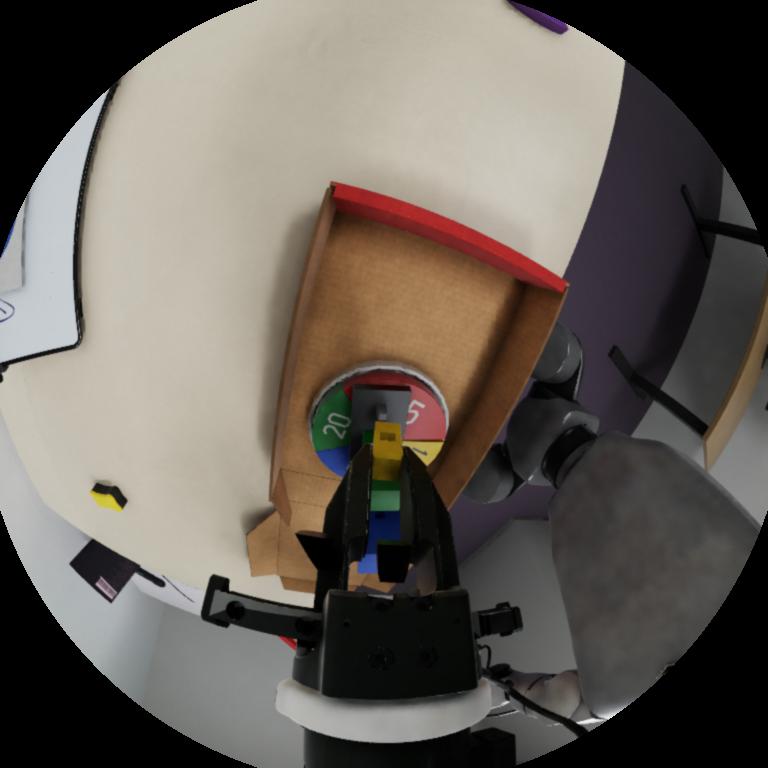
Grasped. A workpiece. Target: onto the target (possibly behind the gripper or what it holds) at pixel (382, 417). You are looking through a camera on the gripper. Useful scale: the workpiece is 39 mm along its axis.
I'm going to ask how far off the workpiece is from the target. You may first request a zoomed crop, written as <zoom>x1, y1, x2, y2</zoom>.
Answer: <zoom>330, 390, 440, 500</zoom>
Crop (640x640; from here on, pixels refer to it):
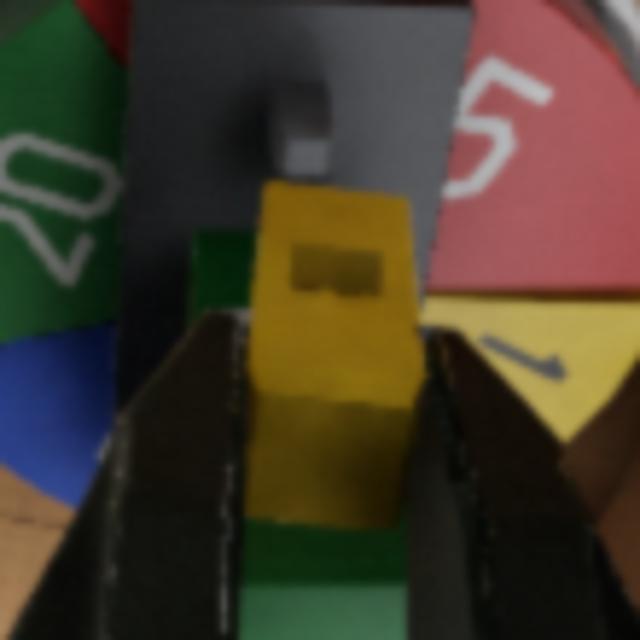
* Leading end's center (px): (327, 251)
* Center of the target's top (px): (306, 158)
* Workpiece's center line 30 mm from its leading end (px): (326, 406)
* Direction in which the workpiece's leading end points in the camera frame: [0.01, -0.26, 0.96]
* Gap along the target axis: 24.2 mm
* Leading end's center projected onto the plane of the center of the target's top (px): (304, 120)
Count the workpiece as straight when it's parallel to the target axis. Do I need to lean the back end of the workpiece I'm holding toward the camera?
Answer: No.
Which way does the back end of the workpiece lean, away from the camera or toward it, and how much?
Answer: Toward the camera, 13 degrees.
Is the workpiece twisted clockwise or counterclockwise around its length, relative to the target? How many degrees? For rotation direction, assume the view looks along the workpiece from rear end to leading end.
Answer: Clockwise, 2 deg
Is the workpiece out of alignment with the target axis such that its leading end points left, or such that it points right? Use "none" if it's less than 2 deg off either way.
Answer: Right
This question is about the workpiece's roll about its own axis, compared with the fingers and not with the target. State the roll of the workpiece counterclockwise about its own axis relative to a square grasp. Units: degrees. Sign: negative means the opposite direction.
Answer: -1
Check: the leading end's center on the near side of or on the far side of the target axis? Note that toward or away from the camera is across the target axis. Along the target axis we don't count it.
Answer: Near side
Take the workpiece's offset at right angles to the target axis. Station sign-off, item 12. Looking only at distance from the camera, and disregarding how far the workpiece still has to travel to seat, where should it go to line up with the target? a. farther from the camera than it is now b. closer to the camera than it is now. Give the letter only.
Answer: a
